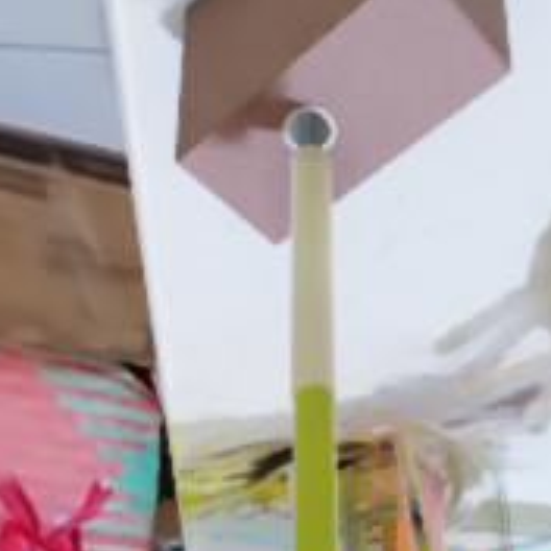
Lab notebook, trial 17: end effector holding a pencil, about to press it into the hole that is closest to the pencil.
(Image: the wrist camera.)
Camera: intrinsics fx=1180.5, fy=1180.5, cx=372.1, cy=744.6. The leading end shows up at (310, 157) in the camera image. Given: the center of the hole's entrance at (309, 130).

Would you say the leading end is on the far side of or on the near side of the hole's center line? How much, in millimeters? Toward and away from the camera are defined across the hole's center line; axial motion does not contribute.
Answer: near side, 3.3 mm
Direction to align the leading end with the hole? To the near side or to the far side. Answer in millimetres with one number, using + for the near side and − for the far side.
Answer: -3.3
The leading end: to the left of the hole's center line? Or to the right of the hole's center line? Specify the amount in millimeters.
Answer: right, 0.2 mm
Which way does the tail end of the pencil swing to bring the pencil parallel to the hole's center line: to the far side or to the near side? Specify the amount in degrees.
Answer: far side, 4.1°
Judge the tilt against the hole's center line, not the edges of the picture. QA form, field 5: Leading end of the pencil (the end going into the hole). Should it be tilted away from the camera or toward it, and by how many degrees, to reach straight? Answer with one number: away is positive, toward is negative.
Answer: -4.1°
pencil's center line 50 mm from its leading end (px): (313, 344)
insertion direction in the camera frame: [-0.02, -0.91, 0.41]
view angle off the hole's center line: 38.4°
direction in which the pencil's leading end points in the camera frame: [-0.03, -0.88, 0.47]
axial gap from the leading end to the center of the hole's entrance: 11.4 mm
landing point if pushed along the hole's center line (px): (310, 116)
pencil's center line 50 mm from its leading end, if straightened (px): (310, 359)
